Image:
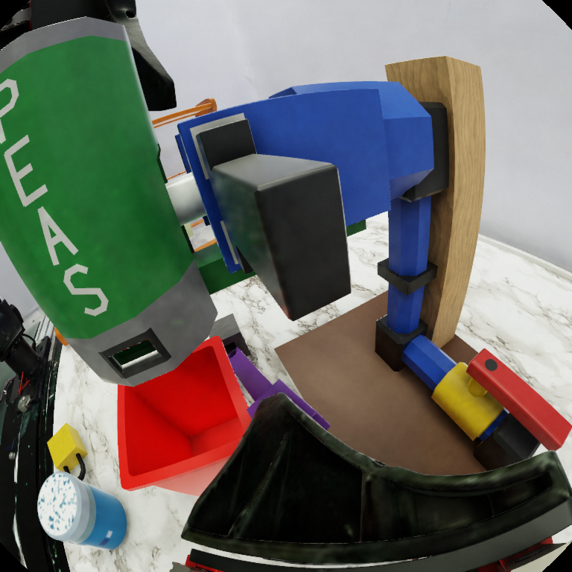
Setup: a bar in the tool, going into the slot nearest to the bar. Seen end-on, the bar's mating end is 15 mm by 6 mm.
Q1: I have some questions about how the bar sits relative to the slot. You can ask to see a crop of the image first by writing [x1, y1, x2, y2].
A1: [190, 310, 290, 410]
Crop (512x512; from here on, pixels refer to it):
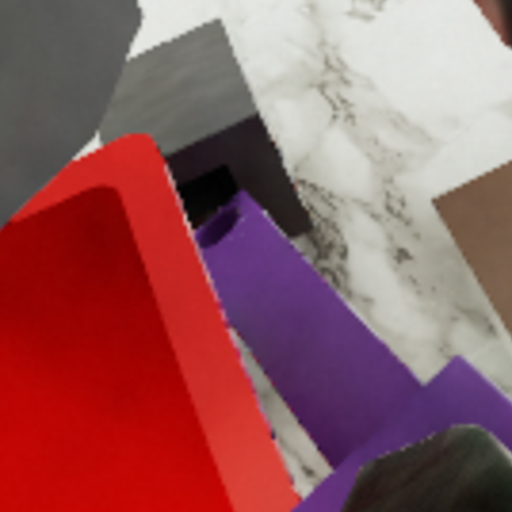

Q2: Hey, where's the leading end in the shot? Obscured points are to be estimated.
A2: [217, 223]

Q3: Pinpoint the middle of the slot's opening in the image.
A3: [193, 199]

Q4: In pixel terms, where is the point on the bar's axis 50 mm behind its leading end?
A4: [303, 332]

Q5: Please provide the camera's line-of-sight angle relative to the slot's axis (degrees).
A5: 25°

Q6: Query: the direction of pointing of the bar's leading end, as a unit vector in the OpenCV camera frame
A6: [-0.42, -0.07, 0.90]

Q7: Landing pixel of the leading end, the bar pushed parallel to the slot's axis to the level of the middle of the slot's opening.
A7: [212, 205]

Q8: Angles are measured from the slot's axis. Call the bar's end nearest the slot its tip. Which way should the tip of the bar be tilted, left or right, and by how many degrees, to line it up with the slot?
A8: Right, 8 degrees

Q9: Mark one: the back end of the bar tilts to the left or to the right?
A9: right

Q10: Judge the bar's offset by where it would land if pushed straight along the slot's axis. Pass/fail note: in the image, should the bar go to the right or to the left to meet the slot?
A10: To the left

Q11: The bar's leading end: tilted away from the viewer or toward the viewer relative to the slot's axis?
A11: Away

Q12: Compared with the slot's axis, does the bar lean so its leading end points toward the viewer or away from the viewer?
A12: Away

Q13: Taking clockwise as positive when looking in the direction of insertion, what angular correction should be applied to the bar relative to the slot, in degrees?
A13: 15°

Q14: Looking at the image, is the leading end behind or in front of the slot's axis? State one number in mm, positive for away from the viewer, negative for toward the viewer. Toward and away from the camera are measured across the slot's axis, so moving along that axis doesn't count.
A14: 2.1

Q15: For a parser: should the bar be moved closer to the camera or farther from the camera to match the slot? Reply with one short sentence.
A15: It should be moved closer to the camera.
